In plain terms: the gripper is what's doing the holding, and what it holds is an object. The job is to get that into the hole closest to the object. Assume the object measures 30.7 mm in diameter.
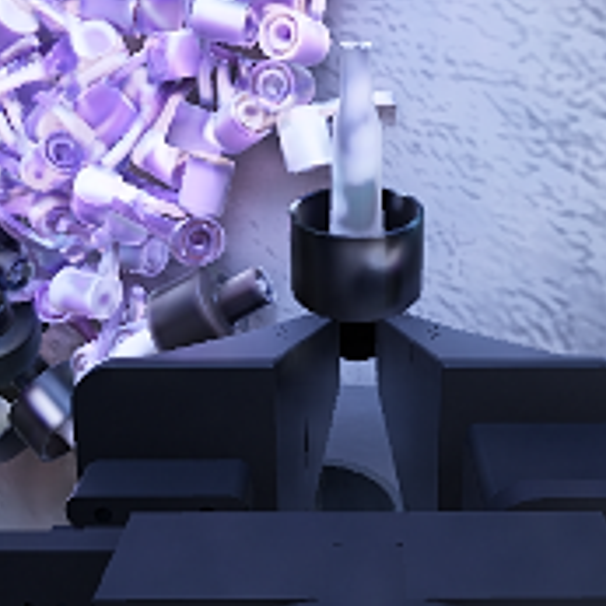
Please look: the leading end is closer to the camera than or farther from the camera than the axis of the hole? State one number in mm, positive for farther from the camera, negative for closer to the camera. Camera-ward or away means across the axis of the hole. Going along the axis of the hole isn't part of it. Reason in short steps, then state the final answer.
Leading end at (357, 344), hole at (324, 503)
Gap along the axis ≈ 30.0 mm
Pushed straight in, it lands at (343, 464)
Its miss has a component of 41.1 px farther from the camera
Scale that way ≈ 2.48 px/mm
Offset = 41.1 / 2.48 = 16.6 mm
=> 16.6

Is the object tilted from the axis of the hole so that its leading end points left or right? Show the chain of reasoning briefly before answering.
Leading end at (357, 344)
50 mm back along its center line: (356, 146)
If it were straight, that would be at (380, 138)
The difference has a component of 22.3 px left
At about 4.4 px/mm, that's 22.3 / 4.4 = 5.1 mm
Its tail end leans asin(5.1 / 50) = 6° that way, so its leading end points right
=> right

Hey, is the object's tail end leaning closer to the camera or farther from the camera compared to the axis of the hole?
closer

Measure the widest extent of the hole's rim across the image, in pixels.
144

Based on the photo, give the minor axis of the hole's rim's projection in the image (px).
89

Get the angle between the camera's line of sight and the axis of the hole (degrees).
58

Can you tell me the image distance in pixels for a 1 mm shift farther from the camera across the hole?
2.8

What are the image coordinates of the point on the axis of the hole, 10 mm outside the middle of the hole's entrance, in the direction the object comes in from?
(328, 459)

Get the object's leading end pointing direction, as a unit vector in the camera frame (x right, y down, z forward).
[0.00, 0.96, 0.29]
